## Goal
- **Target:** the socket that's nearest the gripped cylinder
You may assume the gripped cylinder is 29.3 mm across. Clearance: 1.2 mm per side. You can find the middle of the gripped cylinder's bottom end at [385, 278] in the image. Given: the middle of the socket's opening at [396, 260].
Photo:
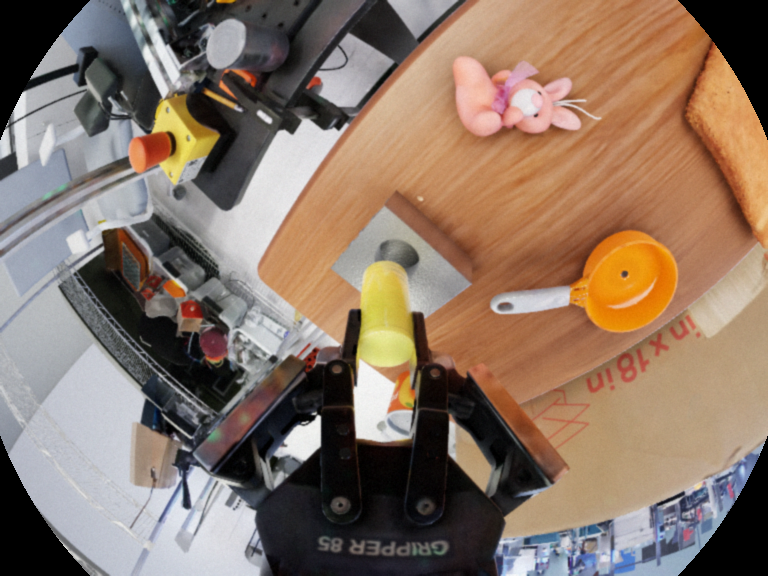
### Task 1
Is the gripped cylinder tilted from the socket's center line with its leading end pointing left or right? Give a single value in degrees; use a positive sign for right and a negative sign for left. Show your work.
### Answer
Leading end at [385, 278]
50 mm back along its center line: [385, 336]
If it were straight, that would be at [361, 330]
The difference has a component of 24.2 px right
At about 1.91 px/mm, that's 24.2 / 1.91 = 12.7 mm
Its rear end leans asin(12.7 / 50) = 15° that way, so its leading end points left
Final answer: -15
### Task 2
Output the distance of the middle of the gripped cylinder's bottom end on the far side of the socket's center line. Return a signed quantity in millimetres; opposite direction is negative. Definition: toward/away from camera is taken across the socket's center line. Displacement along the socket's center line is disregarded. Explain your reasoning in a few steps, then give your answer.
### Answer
Leading end at [385, 278], socket at [396, 260]
Gap along the axis ≈ 16.8 mm
Pushed straight in, it lands at [390, 266]
Its miss has a component of 7.8 px away from the camera
Scale that way ≈ 1.21 px/mm
Offset = 7.8 / 1.21 = 6.4 mm
Final answer: 6.4
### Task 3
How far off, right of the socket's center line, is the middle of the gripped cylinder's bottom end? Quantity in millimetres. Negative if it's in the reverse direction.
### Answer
-1.9
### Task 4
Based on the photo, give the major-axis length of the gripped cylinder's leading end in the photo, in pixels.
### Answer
45 px
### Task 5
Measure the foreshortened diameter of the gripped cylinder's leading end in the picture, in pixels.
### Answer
36 px
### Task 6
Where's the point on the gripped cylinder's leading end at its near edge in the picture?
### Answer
[392, 261]
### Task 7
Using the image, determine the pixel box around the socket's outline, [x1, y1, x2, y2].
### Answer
[374, 239, 419, 279]
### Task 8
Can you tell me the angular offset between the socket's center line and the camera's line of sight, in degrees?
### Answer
32°
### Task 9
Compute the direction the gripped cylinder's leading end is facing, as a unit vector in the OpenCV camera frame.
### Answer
[0.00, -0.62, 0.78]
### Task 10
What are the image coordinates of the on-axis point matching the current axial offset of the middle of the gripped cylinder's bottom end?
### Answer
[391, 272]
